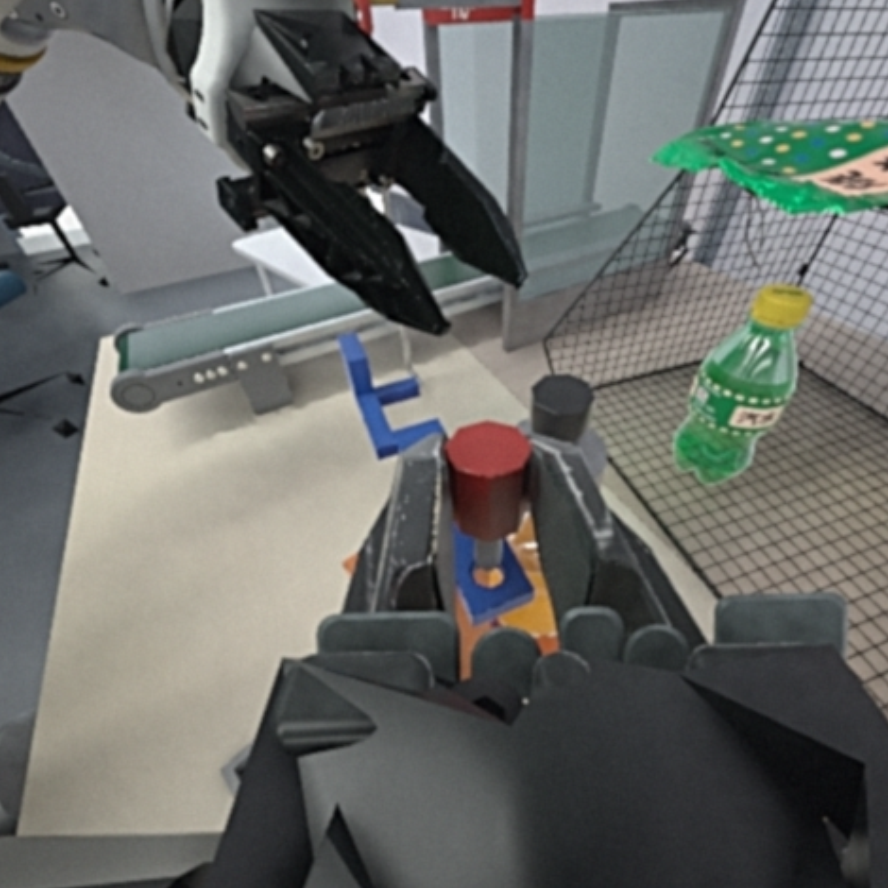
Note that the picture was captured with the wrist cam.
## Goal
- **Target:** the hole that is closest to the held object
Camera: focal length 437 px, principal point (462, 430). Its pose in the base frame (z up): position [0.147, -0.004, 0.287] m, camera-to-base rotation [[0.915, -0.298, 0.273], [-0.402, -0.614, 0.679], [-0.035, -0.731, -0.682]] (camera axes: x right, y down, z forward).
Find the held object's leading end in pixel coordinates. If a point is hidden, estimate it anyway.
(487, 565)

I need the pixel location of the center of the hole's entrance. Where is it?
(488, 570)

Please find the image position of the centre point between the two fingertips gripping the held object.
(484, 445)

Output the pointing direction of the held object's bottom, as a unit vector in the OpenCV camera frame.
[0.03, 0.78, 0.62]

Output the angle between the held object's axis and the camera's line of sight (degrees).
34°

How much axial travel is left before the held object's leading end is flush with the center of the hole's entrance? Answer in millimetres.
2.5 mm

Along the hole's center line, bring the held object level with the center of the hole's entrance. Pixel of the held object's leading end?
(487, 570)

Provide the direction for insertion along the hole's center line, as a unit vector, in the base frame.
[0.00, 0.00, -1.00]

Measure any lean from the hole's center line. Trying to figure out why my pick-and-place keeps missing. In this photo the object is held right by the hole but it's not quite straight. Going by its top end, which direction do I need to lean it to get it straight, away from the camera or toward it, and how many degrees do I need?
Toward the camera, 5°

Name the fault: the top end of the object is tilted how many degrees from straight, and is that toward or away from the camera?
5 degrees away from the camera

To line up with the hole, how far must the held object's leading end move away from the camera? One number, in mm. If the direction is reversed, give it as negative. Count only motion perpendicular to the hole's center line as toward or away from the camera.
0.1

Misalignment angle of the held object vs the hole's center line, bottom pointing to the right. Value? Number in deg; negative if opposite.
0

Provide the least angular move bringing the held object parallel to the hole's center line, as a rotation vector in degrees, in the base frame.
[4, -2, 0]

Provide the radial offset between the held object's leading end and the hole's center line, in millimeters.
0.2 mm
